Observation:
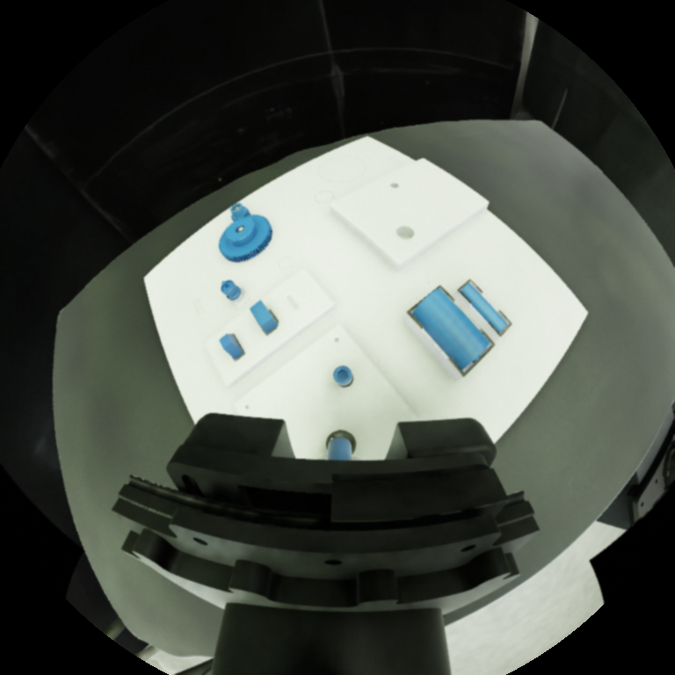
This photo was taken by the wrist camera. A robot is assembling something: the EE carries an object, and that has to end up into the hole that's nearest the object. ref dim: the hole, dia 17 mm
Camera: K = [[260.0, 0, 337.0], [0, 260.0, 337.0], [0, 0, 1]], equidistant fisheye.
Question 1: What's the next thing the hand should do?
Tilt the object's rear end 5 degrees to the left and 28 degrees toward the top of the picture, pivoting on its leading end. Move the object 1 mm toward the top of the picture. Then push it straight in.
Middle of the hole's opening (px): [341, 444]
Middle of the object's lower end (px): [339, 446]
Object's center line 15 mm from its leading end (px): [339, 458]
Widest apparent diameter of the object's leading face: 23 px
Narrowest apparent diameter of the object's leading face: 19 px
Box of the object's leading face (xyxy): [328, 436, 351, 455]
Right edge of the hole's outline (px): [353, 444]
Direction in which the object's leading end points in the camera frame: [0.02, -0.16, 0.99]
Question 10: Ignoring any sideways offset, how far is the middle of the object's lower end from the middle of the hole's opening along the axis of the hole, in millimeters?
Unclear from nearly end-on: probably 0 to 19 mm. A side view would settle it.
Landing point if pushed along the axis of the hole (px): [340, 445]
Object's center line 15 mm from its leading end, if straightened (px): [337, 448]
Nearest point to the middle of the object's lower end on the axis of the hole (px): [340, 445]
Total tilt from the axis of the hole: 28 degrees
